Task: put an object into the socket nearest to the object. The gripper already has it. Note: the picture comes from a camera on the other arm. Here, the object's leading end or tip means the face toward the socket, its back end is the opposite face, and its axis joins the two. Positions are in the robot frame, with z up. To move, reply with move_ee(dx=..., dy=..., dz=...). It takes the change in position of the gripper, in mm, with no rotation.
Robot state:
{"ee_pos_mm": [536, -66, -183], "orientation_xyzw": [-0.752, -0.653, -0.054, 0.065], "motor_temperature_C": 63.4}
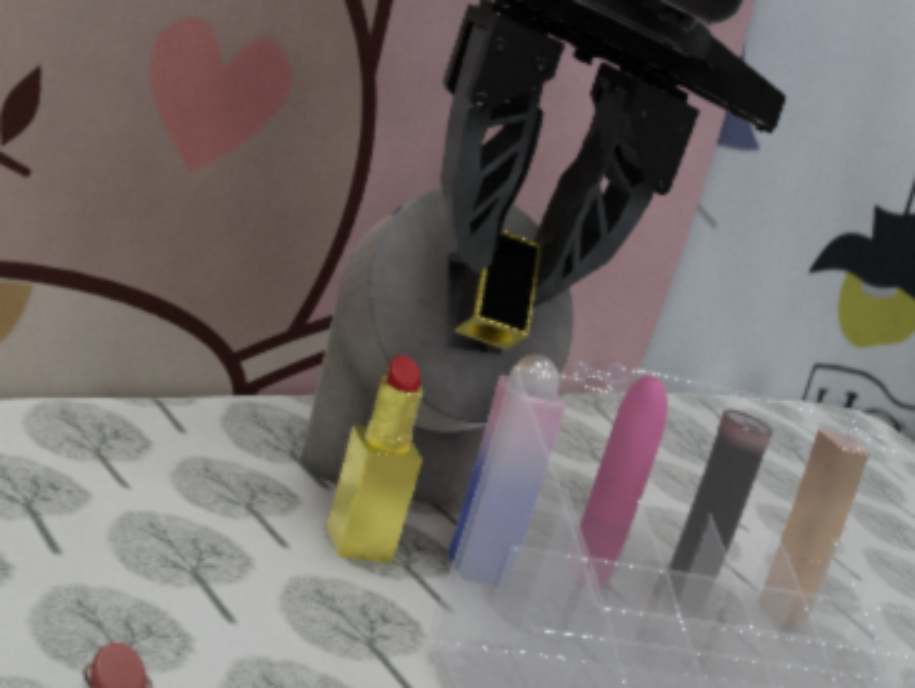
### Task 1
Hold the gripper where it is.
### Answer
move_ee(dx=0, dy=0, dz=0)
